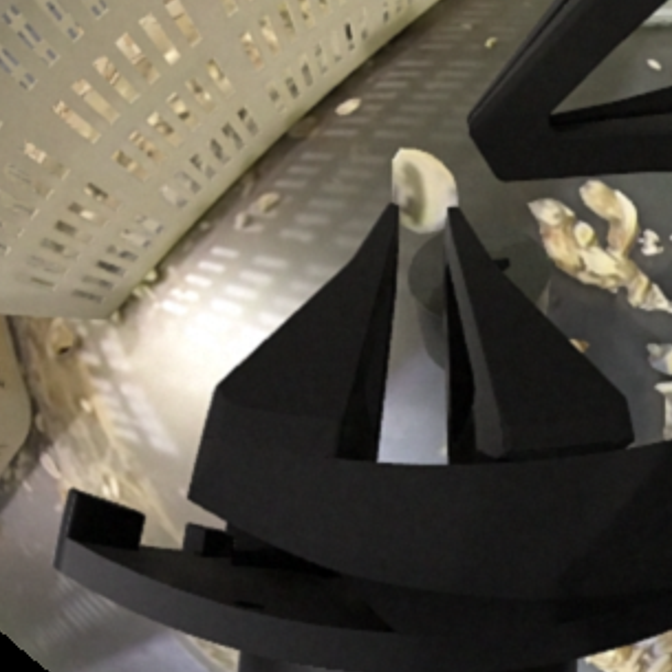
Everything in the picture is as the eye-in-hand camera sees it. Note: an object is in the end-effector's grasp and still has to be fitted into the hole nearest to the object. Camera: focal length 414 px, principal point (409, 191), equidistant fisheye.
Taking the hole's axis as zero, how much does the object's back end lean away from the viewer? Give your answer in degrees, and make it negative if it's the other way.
-11
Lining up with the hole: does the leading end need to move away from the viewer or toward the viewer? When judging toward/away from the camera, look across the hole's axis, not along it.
Away
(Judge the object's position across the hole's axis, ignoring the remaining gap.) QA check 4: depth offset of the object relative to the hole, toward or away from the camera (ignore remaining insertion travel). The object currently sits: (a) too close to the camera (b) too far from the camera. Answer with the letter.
a
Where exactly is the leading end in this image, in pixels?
(429, 231)
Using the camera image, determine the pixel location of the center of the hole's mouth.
(478, 267)
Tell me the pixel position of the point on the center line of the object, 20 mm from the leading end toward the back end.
(421, 182)
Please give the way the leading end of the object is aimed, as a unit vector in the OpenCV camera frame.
[0.14, 0.70, 0.70]
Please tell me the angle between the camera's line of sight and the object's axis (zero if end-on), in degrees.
40
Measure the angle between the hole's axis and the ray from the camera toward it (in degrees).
44
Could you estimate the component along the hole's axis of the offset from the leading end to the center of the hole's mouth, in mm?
23
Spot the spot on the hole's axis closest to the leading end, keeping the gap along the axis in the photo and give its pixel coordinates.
(474, 213)
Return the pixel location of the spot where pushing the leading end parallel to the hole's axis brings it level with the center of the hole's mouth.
(438, 284)
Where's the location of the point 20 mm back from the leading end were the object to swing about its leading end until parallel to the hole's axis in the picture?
(419, 174)
